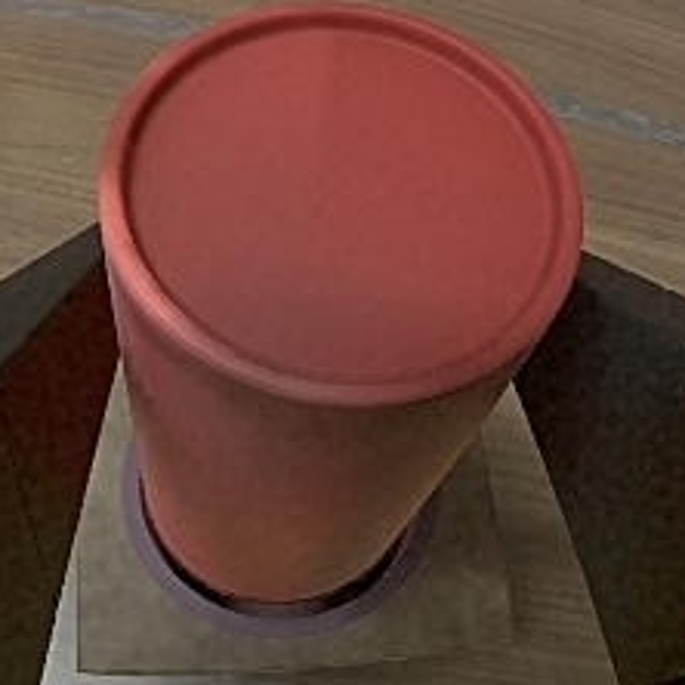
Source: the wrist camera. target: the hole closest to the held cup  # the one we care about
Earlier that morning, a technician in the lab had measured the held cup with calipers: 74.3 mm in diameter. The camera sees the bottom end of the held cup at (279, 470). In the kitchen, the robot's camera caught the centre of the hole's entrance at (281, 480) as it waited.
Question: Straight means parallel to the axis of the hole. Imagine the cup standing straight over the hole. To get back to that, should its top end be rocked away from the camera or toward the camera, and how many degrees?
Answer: Away from the camera, 3.9 degrees.
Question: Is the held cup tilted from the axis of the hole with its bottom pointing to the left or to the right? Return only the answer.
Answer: Left
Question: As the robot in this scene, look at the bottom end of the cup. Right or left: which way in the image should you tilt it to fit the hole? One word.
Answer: right
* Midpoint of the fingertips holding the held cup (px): (300, 253)
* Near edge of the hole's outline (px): (274, 619)
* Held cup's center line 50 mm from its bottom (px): (292, 418)
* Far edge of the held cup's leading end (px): (283, 346)
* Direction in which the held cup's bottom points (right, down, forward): [0.00, 0.57, 0.82]
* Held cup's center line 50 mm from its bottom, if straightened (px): (281, 402)
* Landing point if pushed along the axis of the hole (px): (278, 478)
